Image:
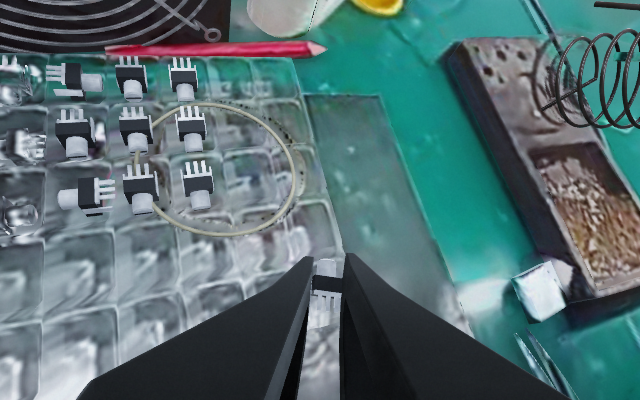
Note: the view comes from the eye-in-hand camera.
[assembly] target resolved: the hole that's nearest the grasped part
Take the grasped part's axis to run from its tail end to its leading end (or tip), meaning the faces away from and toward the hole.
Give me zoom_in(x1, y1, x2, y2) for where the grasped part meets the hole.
zoom_in(240, 190, 390, 340)
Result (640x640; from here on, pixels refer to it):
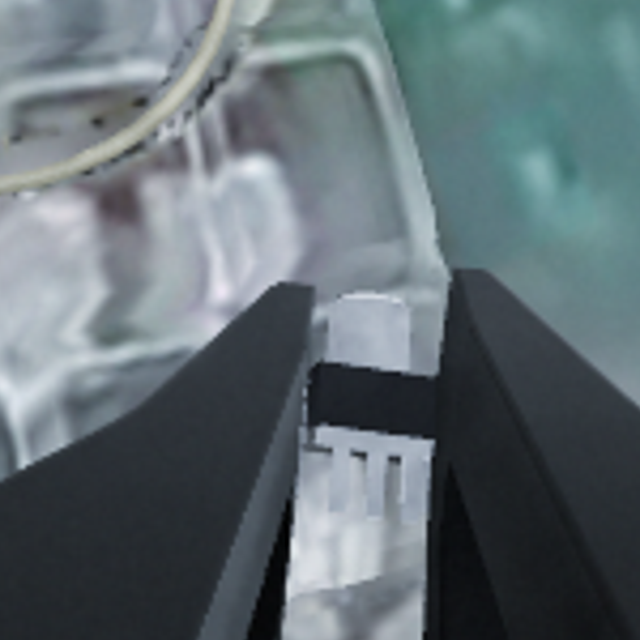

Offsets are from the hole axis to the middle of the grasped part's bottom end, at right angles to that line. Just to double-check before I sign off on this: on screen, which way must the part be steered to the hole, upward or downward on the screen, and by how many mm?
Upward, 3 mm
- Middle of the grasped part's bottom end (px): (345,426)
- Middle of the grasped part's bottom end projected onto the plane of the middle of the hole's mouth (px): (314,448)
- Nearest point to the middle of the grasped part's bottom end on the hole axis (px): (410,388)
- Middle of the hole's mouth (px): (375,412)
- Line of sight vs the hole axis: 21 deg
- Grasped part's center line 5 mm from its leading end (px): (364,413)
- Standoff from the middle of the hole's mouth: 9 mm

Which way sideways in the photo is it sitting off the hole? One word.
left

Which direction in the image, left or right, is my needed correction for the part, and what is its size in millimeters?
Right, 5 mm
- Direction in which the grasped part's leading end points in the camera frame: [-0.27, 0.40, 0.87]
